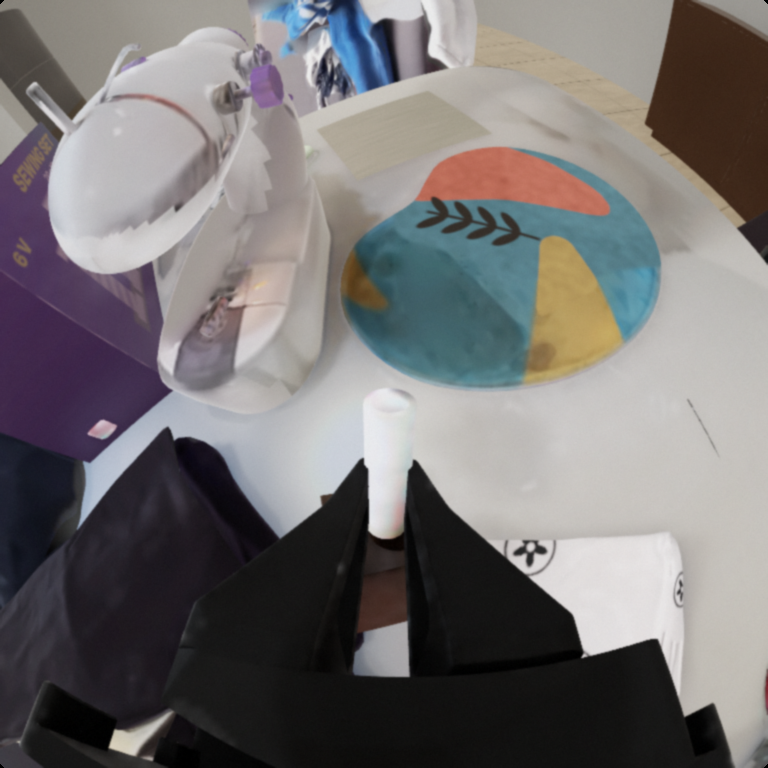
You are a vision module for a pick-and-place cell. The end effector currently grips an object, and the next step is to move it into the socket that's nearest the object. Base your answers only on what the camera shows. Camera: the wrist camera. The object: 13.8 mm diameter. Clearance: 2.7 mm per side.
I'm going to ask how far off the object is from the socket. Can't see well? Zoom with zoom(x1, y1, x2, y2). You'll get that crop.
zoom(260, 360, 500, 600)
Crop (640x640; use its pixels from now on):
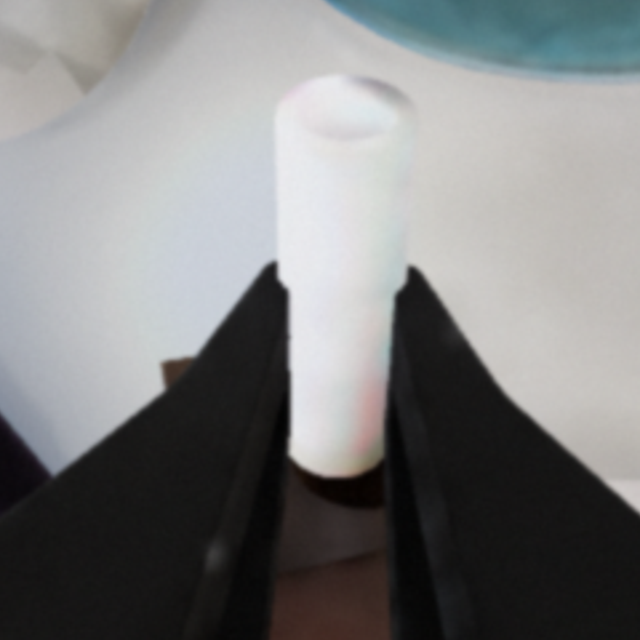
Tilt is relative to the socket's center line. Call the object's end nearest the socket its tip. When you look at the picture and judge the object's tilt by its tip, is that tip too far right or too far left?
The tip is too far left.
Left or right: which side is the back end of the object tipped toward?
Right
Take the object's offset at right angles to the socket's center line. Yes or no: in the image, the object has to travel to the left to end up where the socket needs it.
No
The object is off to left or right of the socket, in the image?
Left
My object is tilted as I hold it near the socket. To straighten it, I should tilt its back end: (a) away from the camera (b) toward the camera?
a
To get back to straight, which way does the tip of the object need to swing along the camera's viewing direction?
Toward the camera
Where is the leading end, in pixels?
[337, 436]
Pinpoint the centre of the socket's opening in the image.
[365, 452]
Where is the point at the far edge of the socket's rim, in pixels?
[365, 402]
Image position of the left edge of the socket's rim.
[291, 452]
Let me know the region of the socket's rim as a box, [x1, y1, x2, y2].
[291, 402, 439, 508]
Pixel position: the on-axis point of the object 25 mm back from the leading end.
[341, 298]
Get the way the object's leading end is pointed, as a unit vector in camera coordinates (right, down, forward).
[-0.02, 0.87, 0.50]
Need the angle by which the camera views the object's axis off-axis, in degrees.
39°
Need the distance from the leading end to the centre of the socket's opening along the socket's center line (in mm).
2.8 mm
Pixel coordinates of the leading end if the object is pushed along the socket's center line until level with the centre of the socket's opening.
[337, 451]
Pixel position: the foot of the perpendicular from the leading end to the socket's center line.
[365, 438]
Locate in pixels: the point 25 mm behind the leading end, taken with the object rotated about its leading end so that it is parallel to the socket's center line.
[336, 285]
